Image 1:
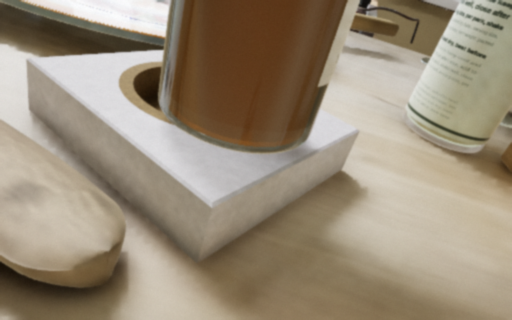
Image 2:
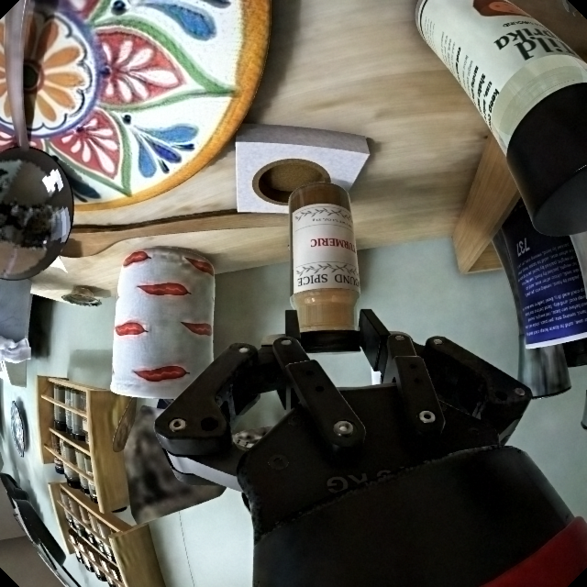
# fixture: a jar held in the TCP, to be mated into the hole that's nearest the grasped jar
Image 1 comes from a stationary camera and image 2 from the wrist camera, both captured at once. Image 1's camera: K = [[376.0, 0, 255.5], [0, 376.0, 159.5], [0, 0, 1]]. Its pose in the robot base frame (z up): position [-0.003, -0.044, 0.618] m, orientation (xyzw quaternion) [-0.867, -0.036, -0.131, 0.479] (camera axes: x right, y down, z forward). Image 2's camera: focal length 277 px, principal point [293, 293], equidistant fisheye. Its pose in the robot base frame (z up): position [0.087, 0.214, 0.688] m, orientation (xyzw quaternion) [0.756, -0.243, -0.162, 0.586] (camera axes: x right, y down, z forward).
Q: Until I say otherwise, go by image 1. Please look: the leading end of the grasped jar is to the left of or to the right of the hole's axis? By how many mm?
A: right, 11 mm

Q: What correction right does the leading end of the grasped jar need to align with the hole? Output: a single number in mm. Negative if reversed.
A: -11
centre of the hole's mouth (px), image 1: [204, 93]
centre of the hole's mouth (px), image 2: [291, 184]
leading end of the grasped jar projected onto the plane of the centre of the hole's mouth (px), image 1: [232, 128]
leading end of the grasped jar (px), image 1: [235, 116]
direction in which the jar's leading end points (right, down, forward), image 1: [-0.24, 0.83, 0.50]

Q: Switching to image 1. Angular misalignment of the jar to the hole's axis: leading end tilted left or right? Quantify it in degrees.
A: right, 1°

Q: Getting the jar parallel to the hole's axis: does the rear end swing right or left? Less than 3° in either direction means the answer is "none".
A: none
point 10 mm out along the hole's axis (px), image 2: [292, 195]
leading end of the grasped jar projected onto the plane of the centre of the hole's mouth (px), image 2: [318, 194]
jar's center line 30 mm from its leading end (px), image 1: [260, 13]

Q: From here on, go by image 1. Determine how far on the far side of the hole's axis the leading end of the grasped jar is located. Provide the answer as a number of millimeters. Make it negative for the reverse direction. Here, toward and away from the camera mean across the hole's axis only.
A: -21

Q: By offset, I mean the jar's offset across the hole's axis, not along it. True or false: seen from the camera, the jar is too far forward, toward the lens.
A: True
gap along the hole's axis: 4 mm
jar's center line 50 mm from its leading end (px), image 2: [323, 260]
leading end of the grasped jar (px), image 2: [319, 198]
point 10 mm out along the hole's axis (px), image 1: [209, 66]

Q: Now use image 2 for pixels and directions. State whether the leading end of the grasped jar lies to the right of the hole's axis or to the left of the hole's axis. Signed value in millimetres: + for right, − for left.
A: +19

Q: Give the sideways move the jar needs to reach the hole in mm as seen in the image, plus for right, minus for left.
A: -19 mm

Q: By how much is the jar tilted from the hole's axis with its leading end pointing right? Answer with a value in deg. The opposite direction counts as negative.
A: +1

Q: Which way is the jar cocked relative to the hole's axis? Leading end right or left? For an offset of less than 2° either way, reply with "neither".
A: neither
